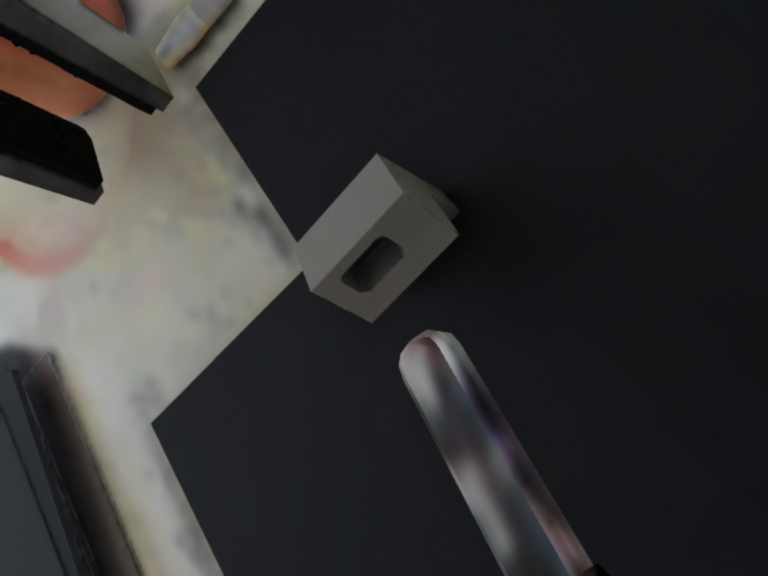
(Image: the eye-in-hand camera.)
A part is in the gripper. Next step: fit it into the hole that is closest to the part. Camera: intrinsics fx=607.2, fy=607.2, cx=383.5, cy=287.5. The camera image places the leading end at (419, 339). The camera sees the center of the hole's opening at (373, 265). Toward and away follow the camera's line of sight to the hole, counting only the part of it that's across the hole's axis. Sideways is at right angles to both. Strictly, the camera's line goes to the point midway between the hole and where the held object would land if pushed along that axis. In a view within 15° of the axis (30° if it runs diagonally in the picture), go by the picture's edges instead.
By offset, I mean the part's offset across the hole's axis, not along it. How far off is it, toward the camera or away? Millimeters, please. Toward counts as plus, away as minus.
-1.5 mm

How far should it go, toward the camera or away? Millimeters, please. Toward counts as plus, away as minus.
+1.5 mm

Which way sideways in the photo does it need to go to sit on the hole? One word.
left

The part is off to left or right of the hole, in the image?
Right

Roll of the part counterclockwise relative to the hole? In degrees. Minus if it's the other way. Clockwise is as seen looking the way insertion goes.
8

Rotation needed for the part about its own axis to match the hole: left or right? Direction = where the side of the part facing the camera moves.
right

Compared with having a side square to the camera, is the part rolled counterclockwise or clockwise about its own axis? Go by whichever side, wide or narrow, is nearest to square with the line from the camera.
counterclockwise

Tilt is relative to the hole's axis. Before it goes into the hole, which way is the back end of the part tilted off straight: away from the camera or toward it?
The back end is tilted 15° away from the camera.

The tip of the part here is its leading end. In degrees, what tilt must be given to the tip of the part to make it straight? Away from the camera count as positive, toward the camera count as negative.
+15°

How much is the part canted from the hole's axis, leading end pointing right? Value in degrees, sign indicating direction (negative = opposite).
-1

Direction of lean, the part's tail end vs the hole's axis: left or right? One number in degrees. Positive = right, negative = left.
1

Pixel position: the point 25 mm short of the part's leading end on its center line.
(461, 415)

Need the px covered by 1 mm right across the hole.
3.1

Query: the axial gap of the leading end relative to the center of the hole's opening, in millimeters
35.8

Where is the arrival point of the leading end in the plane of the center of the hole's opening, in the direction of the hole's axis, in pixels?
(380, 266)
